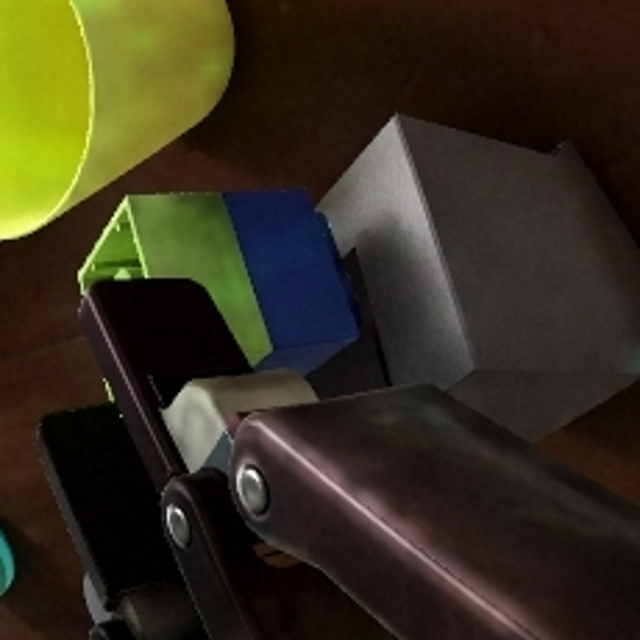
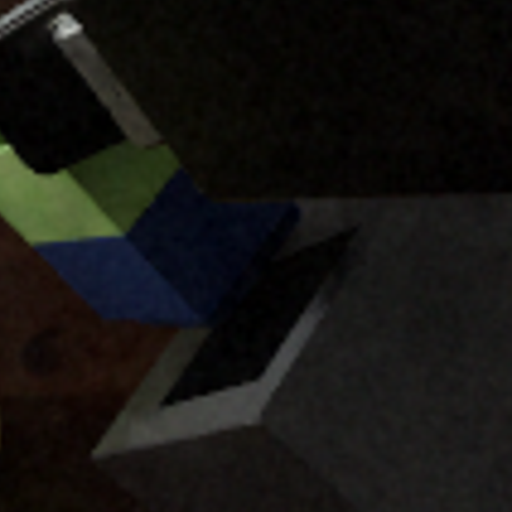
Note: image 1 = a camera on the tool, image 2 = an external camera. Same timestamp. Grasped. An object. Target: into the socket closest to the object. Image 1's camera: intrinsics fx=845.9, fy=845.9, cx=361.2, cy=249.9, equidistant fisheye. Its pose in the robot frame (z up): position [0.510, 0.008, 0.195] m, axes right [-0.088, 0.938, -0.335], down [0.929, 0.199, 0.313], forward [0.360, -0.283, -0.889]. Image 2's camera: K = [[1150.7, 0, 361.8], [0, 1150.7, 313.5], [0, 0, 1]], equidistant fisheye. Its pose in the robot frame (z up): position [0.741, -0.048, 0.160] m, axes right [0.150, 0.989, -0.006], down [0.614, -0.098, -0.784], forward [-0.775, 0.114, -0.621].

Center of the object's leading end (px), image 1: (311, 292)
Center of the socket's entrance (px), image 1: (331, 351)
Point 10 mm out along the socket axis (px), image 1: (291, 349)
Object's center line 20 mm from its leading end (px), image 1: (228, 302)
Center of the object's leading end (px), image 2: (220, 268)
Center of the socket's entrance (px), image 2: (256, 318)
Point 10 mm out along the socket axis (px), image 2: (212, 277)
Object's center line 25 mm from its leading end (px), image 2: (127, 164)
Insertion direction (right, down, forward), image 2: [0.67, 0.66, 0.34]
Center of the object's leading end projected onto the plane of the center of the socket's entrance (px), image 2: (249, 296)
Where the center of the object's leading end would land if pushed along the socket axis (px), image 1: (340, 295)
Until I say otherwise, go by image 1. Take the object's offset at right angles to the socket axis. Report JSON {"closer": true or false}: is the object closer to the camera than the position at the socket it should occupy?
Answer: {"closer": true}
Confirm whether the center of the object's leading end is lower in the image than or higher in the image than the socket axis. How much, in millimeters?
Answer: Higher, 12.1 mm
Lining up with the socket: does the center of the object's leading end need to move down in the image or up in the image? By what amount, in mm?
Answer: Down, 12.1 mm
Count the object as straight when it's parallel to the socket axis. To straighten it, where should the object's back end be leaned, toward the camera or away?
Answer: It should be leaned away from the camera.
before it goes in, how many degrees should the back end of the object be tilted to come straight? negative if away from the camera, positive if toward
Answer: -4°
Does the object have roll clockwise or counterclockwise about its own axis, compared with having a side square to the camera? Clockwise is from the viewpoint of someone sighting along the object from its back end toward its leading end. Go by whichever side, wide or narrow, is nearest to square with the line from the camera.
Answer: Counterclockwise
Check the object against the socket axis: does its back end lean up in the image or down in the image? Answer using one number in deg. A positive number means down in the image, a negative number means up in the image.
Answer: 11
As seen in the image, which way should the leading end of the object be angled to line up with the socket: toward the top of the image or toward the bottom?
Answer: bottom
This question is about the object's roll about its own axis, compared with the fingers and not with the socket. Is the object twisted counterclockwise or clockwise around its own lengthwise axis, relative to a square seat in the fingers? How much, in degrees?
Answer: Clockwise, 19°
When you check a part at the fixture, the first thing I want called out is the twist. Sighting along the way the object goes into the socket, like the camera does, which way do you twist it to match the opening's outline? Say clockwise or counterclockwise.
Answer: counterclockwise
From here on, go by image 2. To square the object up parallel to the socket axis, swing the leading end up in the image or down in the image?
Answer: Up
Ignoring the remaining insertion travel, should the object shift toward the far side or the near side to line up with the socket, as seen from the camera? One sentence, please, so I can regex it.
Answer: It should shift toward the near side.
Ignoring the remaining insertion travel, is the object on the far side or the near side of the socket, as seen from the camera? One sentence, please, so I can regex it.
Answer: It is on the far side.
